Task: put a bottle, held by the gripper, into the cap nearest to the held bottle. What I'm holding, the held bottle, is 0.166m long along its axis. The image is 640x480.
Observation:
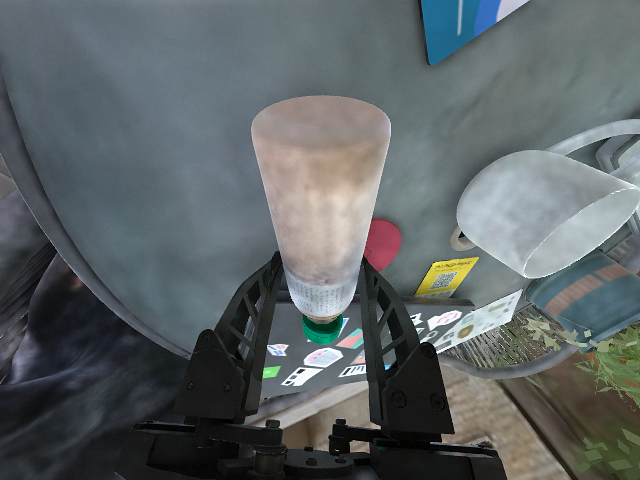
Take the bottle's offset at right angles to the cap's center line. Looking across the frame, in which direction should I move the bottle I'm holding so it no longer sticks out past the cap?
To the right.
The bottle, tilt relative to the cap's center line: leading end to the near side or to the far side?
far side
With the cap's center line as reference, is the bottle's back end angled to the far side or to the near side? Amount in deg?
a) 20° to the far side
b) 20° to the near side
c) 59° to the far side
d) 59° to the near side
b
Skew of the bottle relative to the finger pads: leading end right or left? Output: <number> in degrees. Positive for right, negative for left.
1
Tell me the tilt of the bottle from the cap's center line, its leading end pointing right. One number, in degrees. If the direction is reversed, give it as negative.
4
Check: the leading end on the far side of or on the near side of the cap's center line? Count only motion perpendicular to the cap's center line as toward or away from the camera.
near side
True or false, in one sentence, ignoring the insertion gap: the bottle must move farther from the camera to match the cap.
True, it must move farther from the camera.
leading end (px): (322,305)
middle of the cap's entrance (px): (323,316)
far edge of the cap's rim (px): (324,304)
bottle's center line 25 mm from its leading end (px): (321,293)
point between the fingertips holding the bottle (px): (321,244)
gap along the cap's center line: 19.6 mm
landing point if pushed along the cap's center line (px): (319,320)
